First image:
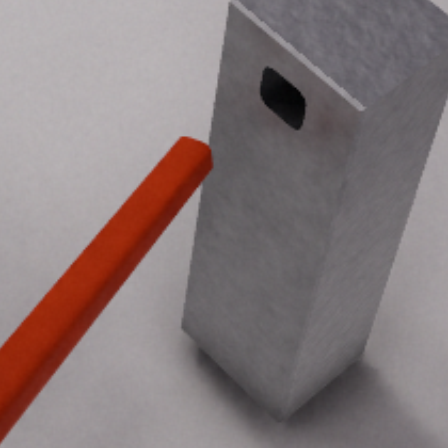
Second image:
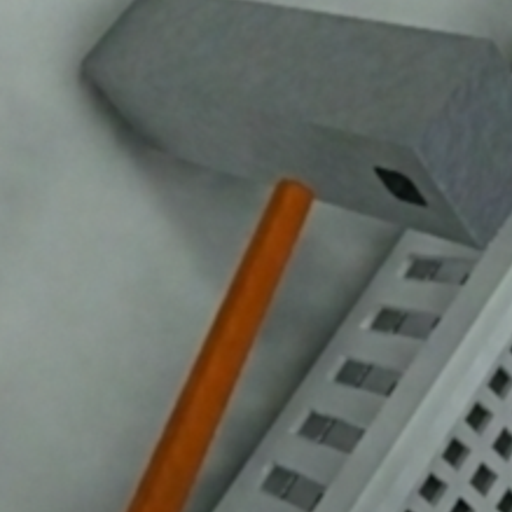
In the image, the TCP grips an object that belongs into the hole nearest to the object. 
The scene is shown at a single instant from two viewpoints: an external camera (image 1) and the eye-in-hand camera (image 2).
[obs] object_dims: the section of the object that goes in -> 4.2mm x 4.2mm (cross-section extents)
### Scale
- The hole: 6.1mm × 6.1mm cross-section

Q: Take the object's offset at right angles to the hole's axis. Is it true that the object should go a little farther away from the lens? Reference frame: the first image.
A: No
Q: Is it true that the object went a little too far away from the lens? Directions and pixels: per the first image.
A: Yes
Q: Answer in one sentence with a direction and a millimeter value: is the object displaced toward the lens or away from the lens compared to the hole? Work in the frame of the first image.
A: It is displaced 9.8 mm away from the lens.
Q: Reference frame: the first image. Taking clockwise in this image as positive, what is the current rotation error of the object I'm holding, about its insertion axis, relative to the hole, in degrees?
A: -13°
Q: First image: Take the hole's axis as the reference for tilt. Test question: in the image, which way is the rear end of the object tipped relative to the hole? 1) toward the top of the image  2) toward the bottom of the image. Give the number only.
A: 2
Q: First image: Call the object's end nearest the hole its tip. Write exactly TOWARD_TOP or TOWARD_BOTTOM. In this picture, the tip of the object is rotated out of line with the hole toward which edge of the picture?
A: TOWARD_TOP
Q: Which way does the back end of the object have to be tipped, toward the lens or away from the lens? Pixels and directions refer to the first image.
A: Away from the lens
